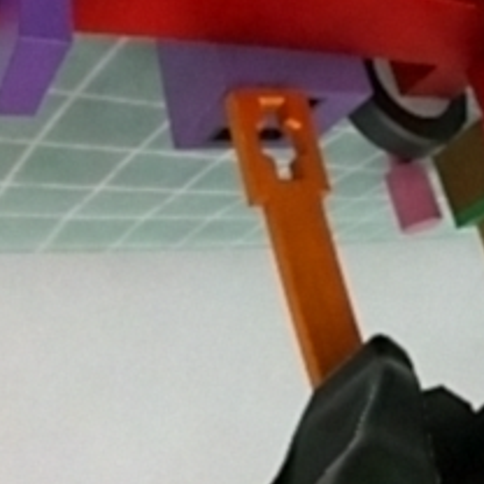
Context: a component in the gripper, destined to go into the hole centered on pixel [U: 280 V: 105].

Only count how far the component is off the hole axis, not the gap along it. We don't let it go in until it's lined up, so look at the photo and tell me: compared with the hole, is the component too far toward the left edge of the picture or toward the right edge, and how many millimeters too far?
Toward the left edge, 3 mm

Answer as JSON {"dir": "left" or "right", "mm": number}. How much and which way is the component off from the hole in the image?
{"dir": "left", "mm": 3}

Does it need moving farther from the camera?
Yes.
